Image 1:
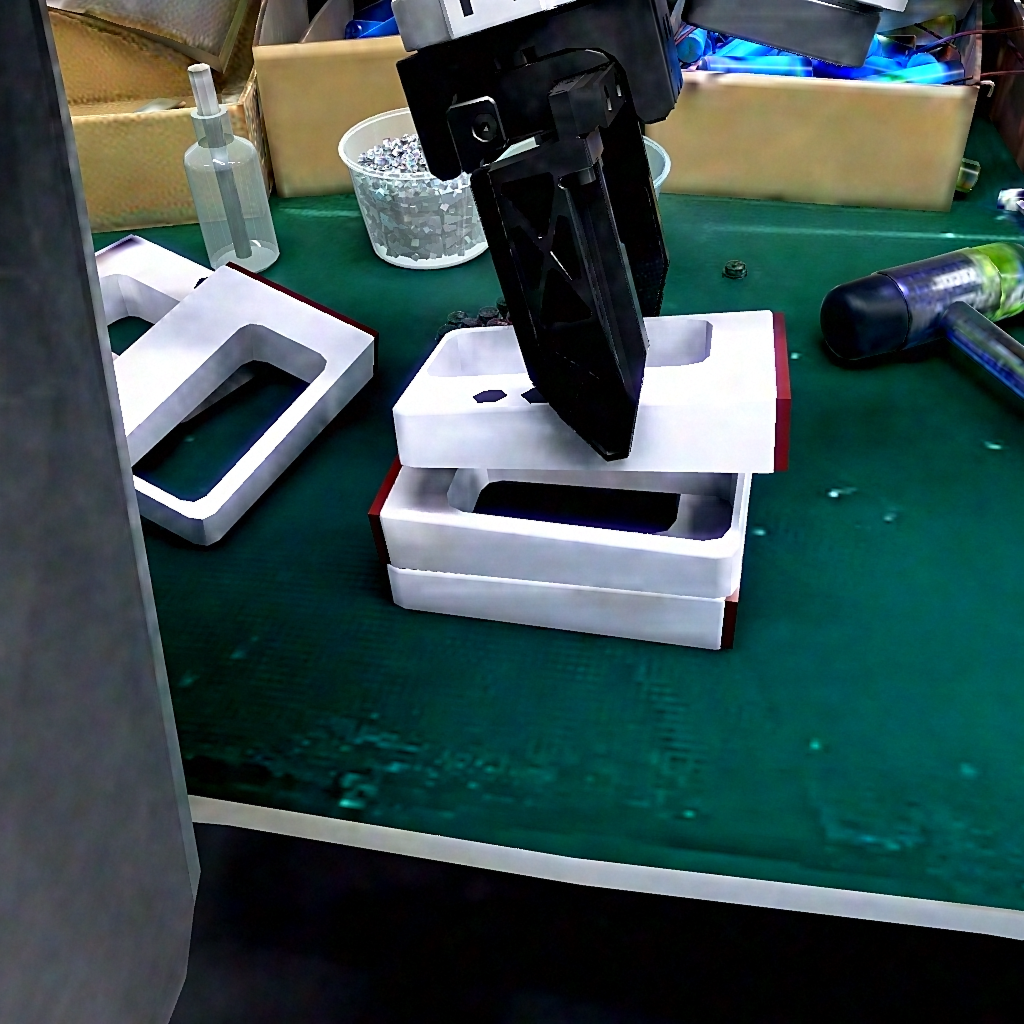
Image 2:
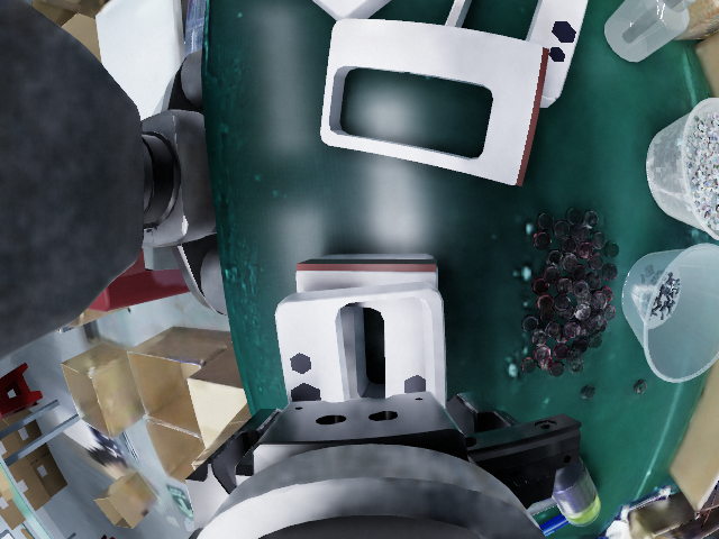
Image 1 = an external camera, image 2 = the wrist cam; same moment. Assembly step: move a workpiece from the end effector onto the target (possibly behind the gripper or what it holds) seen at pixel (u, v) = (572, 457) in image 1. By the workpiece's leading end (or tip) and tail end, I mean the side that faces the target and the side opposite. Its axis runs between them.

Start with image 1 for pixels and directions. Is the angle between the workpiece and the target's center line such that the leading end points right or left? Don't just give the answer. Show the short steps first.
Leading end at (598, 418)
10 mm back along its center line: (597, 385)
If it were straight, that would be at (598, 389)
The difference has a component of 1.0 px left
At about 3.62 px/mm, that's 1.0 / 3.62 = 0.3 mm
Its tail end leans asin(0.3 / 10) = 2° that way, so its leading end points right
So: Right

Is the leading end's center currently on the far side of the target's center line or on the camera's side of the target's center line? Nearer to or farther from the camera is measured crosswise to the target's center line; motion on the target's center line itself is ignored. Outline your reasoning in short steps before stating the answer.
Image 1: leading end at (598, 418), target at (572, 457)
Image 2: leading end at (368, 394), target at (366, 368)
Let g be the gap along the axis, d the offset away from image 1's camera, and s the offset to the right in image 1
s ≈ 7.8 mm
In image 1 it looks 10.9 mm out along the axis: 0.77 g + 0.63 d - 0.01 s = 10.9
In image 2 it looks 10.8 mm out along the axis: 0.51 g - 0.5 d + 0.7 s = 10.8
Solving: g = 12.5 mm, d = 2.1 mm
So: Far side

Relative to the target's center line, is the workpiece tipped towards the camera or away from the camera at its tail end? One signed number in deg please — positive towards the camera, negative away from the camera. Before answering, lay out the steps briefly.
If it were straight, the workpiece would be seen about 53° from end-on
It's seen about 67° from end-on
Its tail end leans 67 - 53 = 14° away from the camera, so its leading end points towards the camera
So: -14

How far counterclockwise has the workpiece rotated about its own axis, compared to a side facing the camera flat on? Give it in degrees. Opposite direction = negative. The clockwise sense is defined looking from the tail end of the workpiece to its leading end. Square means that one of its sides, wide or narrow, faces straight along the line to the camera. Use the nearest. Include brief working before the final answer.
Across its leading end, its midline runs from (425, 416) to (784, 419)
Square to the camera, that would run from (420, 426) to (781, 409)
So it's rolled about 8° clockwise
So: -8

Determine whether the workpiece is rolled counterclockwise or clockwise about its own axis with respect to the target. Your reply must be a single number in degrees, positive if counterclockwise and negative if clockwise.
4

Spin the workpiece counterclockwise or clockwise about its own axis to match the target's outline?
Clockwise
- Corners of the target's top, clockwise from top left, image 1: (437, 375), (758, 405), (738, 559), (369, 513)
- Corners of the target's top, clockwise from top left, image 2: (293, 266), (437, 267), (429, 451), (312, 438)
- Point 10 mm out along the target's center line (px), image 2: (361, 378)
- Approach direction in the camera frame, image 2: [0.24, -0.20, 0.95]
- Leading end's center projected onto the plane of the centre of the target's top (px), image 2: (373, 381)
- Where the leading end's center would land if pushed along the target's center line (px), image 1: (598, 452)
